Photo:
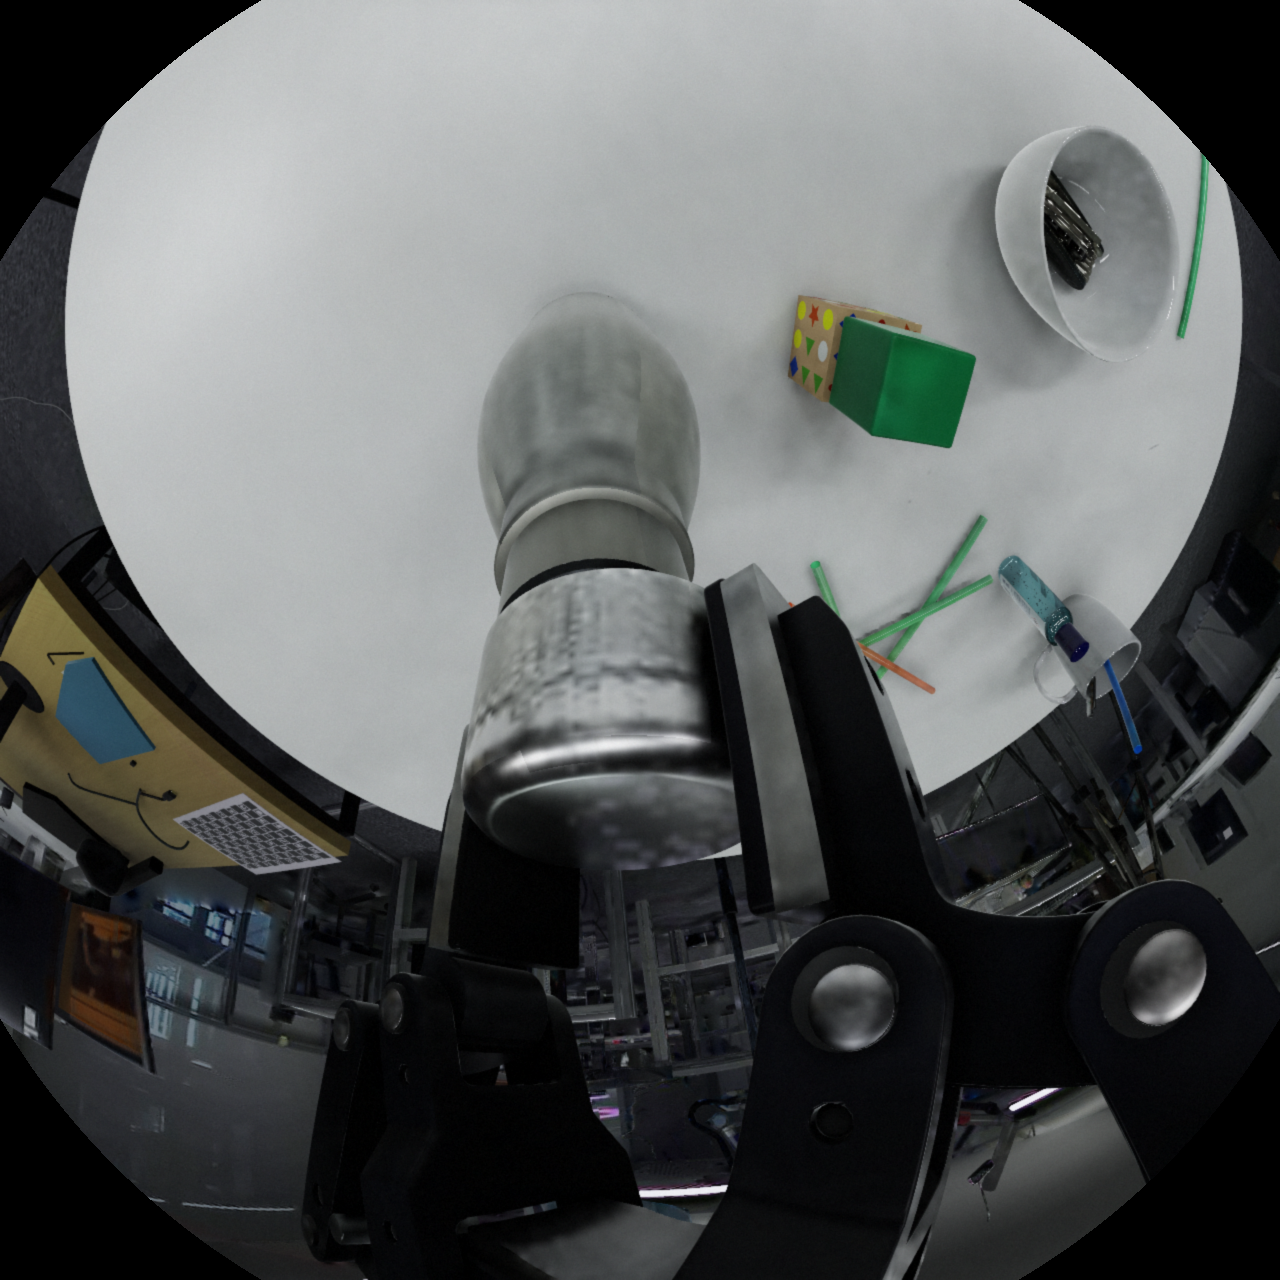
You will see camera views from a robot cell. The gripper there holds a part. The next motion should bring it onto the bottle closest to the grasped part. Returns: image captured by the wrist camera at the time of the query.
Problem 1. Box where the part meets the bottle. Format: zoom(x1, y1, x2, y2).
zoom(410, 500, 920, 1010)
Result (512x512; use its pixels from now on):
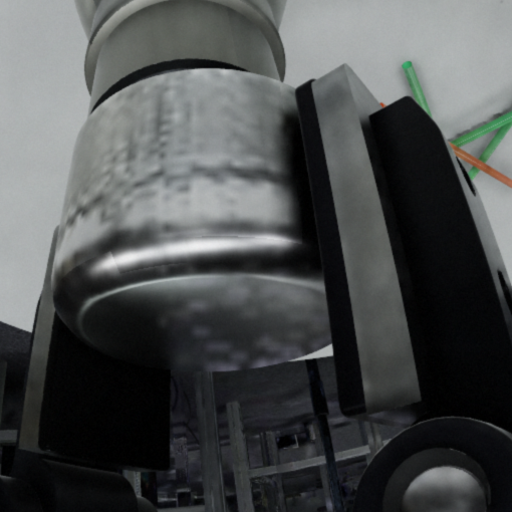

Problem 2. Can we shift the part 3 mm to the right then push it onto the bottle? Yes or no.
No. That move goes the wrong way. Swing the part's rear end 3 deg to the right and 5 deg nearer to the camera, pivoting on its leading end. Move the part 3 mm to the left. Then slide it straight on.

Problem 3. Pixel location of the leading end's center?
(208, 164)

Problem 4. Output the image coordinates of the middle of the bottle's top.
(189, 147)

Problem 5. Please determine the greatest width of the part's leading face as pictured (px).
264

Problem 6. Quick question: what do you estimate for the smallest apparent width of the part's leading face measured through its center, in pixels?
174

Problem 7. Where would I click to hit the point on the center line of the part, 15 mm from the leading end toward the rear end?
(210, 253)

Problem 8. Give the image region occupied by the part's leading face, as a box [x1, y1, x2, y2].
[75, 60, 339, 234]

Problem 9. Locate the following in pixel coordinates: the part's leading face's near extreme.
(201, 60)

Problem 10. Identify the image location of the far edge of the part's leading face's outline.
(213, 234)

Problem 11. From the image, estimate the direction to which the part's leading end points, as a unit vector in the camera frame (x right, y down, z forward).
[-0.04, -0.74, 0.67]

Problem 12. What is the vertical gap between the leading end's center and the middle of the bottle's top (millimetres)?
4

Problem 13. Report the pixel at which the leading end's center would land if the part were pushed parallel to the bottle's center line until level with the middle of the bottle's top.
(206, 147)

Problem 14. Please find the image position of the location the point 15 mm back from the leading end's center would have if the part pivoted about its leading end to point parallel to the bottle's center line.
(216, 247)
